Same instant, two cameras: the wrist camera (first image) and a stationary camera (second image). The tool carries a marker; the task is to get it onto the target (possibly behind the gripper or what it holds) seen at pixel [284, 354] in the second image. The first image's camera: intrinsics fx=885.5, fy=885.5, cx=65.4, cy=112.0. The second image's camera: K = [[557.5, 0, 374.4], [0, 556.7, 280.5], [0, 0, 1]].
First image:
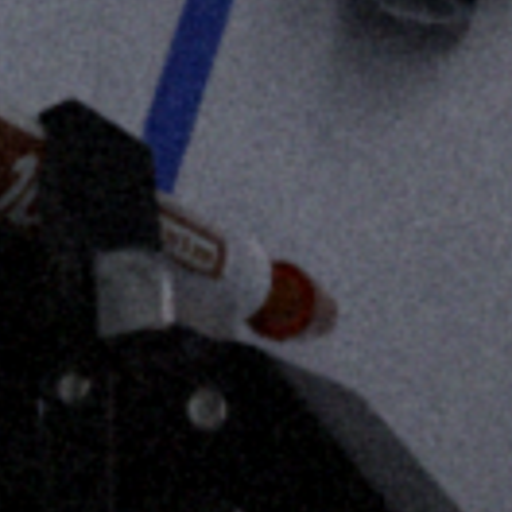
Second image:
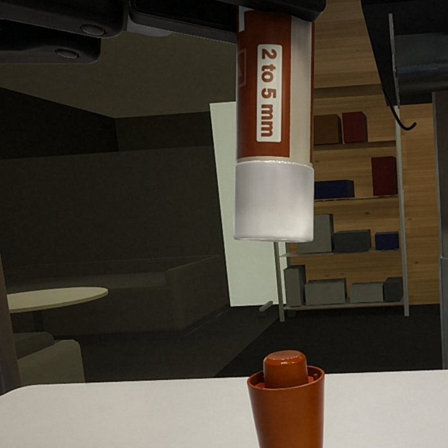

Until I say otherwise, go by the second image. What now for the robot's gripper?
Tilt the marker's rear end 5 degrees left and 6 degrees towards the camera, pivoting on its leading end. Shift the marker 4.2 mm away from the camera. Then guide it straight on.
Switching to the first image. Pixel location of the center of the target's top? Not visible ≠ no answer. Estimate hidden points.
(267, 296)
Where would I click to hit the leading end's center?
(232, 279)
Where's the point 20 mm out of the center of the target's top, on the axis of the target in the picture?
(230, 284)
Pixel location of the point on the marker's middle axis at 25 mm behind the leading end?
(164, 246)
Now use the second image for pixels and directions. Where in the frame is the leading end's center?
(273, 240)
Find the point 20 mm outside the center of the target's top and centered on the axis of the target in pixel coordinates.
(277, 273)
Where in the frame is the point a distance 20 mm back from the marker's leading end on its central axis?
(274, 152)
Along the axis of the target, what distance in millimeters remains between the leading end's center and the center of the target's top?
28.2 mm
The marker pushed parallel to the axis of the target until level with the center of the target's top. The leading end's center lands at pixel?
(283, 359)
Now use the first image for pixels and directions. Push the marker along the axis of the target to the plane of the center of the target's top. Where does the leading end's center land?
(284, 298)
